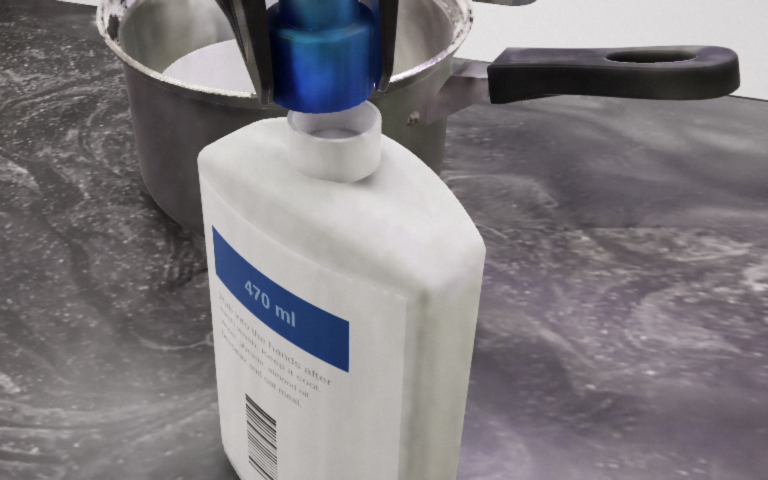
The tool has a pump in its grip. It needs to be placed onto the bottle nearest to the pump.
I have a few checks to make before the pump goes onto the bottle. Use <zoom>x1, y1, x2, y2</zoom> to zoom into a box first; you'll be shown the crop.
<zoom>210, 0, 430, 220</zoom>
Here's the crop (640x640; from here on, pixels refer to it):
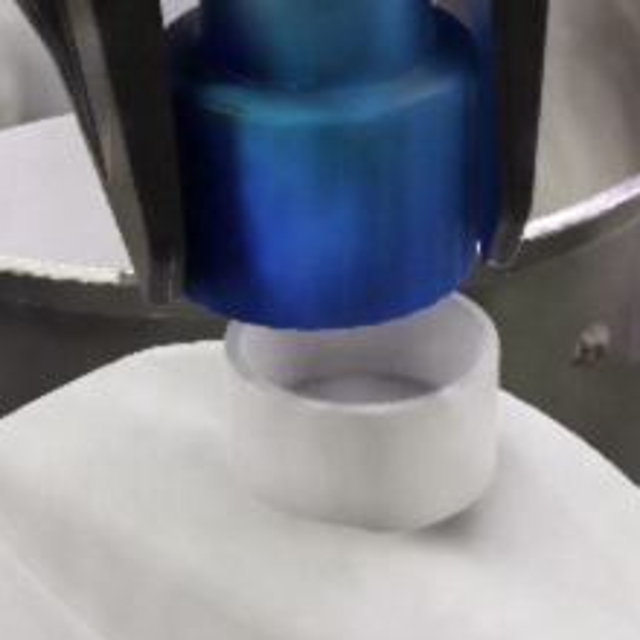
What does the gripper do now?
Shift the pump 4.0 mm to the right and 2.9 mm nearer to the camera. Then slide it straight on.
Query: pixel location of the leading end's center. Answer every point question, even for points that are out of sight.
[318, 255]
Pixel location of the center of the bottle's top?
[361, 338]
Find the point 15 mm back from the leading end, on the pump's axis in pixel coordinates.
[315, 110]
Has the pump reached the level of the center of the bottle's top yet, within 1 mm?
No
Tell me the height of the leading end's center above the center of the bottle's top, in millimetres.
7.4 mm
